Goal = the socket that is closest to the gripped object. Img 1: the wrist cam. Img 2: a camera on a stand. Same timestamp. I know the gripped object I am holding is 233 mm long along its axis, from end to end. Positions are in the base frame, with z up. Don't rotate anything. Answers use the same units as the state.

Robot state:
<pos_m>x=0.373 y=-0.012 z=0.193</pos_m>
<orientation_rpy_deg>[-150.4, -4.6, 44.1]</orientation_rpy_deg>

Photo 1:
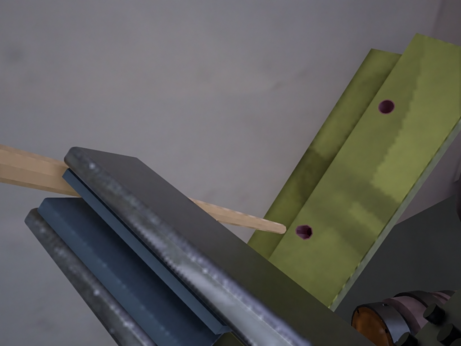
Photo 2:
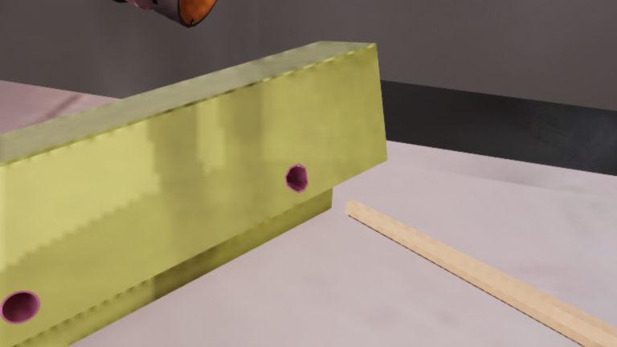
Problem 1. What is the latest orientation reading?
[-150.4, -4.6, 44.1]

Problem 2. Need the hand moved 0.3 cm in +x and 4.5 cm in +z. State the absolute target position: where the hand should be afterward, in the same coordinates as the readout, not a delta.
x=0.376 y=-0.012 z=0.238
